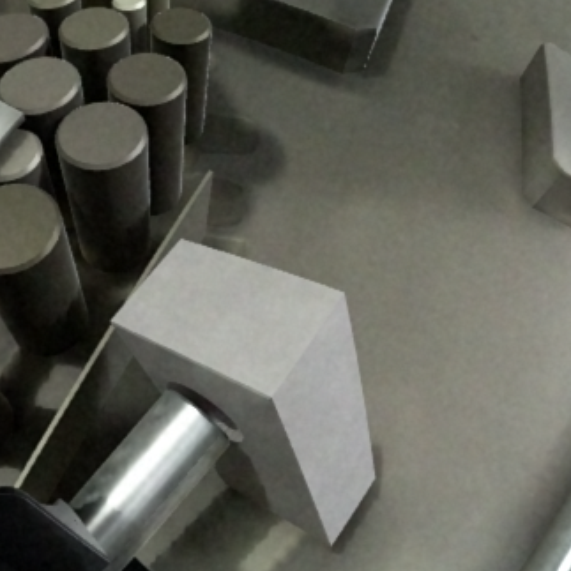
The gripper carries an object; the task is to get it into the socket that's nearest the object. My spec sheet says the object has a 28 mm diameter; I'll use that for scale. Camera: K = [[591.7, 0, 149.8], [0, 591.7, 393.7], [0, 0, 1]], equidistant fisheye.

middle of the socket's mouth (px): (204, 412)
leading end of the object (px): (200, 414)
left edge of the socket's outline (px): (166, 383)
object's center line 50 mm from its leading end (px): (103, 527)
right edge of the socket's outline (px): (242, 441)
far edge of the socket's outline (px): (197, 420)
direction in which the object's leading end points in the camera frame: [0.65, -0.76, 0.08]
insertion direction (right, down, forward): [0.61, -0.77, 0.21]
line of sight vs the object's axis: 84 degrees
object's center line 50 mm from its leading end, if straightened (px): (108, 534)
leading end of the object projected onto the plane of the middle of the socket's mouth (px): (204, 409)
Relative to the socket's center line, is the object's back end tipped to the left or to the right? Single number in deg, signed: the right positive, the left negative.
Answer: -3
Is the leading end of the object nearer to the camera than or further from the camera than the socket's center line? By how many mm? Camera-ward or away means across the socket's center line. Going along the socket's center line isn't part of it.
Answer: Unclear from this view: somewhere between 12.0 mm nearer and 1.0 mm nearer. I'd look again from closer, or from another side.
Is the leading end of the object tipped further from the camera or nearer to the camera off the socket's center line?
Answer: nearer
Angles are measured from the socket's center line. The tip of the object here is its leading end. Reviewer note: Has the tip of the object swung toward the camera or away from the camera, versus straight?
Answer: The tip has swung 8° toward the camera.
